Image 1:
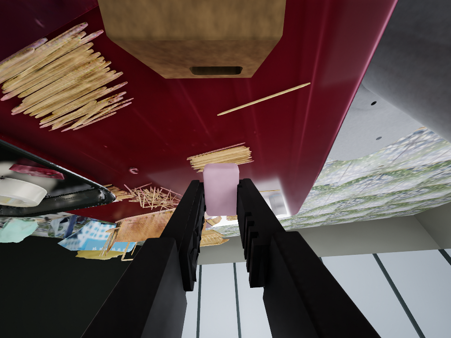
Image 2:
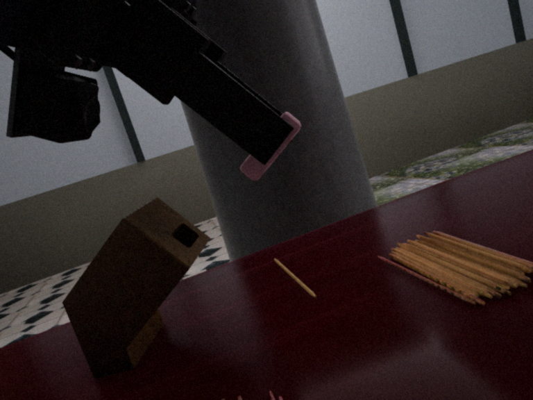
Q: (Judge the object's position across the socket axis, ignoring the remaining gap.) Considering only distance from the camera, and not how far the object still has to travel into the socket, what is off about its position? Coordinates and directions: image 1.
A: It is too far from the camera
